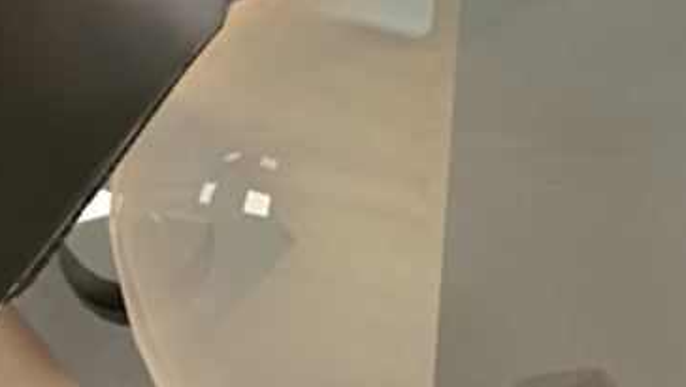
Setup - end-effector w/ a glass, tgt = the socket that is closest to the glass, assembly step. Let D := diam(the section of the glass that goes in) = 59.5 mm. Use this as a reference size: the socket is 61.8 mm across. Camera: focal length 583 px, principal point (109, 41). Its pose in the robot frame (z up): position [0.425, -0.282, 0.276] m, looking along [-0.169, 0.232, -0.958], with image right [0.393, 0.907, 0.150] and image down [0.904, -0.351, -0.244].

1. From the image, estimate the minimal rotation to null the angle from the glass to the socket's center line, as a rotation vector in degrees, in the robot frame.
[2, -2, 0]
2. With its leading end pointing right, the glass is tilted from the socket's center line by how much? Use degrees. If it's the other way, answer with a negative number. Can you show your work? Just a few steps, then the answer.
Leading end at (135, 197)
50 mm back along its center line: (178, 203)
If it were straight, that would be at (169, 199)
The difference has a component of 9.5 px right
At about 3.39 px/mm, that's 9.5 / 3.39 = 2.8 mm
Its back end leans asin(2.8 / 50) = 3° that way, so its leading end points left
=> -3
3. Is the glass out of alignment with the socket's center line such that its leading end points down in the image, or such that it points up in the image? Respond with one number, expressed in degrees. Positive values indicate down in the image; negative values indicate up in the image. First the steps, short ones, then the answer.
Leading end at (135, 197)
50 mm back along its center line: (178, 203)
If it were straight, that would be at (169, 199)
The difference has a component of 3.7 px down in the image
At about 3.63 px/mm, that's 3.7 / 3.63 = 1.0 mm
Its back end leans asin(1.0 / 50) = 1° that way, so its leading end points up in the image
=> -1
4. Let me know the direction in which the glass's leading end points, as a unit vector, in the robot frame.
[-0.04, -0.04, -1.00]
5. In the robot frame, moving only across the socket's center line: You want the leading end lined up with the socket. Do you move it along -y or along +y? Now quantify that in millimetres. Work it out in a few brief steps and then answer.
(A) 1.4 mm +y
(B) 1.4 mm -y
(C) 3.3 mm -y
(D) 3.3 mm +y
Move right ≈ 3.2 mm, along [0.40, 0.92, 0.00]
Move down in the image ≈ 15.5 mm, along [0.92, -0.40, 0.00]
y: 3.2 × 0.92 + 15.5 × -0.4 = -3.3 mm
=> C
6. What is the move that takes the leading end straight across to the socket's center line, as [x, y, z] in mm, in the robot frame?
[15.5, -3.2, 0.0]
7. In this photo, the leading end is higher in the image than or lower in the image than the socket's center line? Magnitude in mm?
Higher, 15.5 mm
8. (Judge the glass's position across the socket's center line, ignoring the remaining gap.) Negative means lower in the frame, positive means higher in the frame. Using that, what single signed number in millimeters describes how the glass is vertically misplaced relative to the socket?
+15.5 mm
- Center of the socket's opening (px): (137, 238)
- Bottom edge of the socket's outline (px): (138, 327)
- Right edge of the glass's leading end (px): (212, 197)
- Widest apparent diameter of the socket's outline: 171 px
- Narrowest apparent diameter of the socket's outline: 159 px
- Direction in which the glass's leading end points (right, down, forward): [-0.21, 0.22, 0.95]
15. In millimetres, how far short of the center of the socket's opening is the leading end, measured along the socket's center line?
Hard to tell when looking along the axis: roughly 8 to 32 mm. A look from the side would settle it.
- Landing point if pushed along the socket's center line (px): (128, 197)
